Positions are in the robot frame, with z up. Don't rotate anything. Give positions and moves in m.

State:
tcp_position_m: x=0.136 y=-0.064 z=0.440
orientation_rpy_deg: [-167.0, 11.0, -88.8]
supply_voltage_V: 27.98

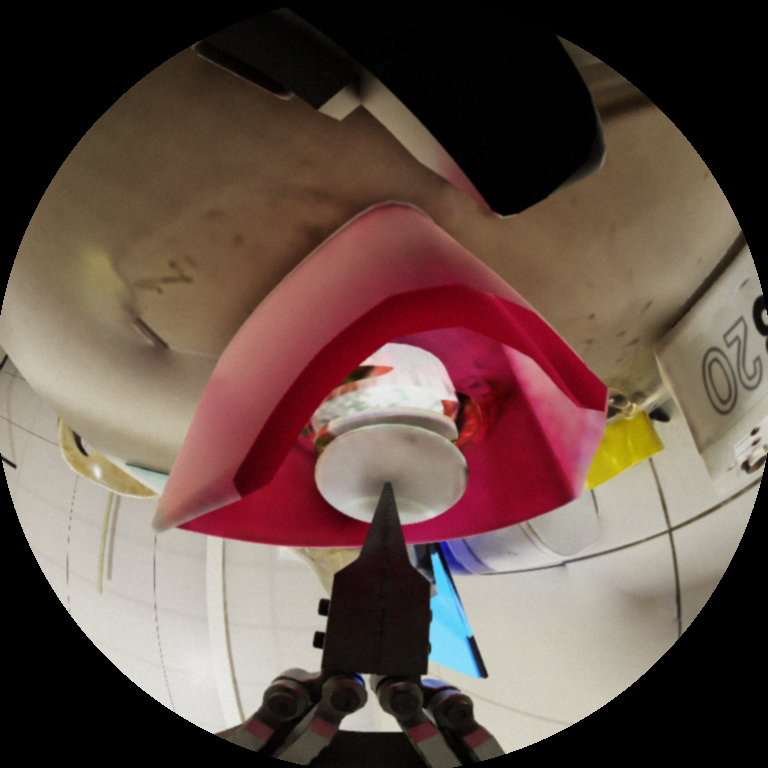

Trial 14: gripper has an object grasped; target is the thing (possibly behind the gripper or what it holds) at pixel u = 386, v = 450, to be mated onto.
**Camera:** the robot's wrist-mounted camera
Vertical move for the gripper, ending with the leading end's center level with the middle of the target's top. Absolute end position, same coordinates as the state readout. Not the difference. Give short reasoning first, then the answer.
Now at x=0.136 y=-0.064 z=0.440
Move by x=0.000 y=0.000 z=-0.012
x: 0.136 + 0.000 = 0.136
y: -0.064 + 0.000 = -0.064
z: 0.440 - 0.012 = 0.428
Final answer: x=0.136 y=-0.064 z=0.428
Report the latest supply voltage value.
27.98 V
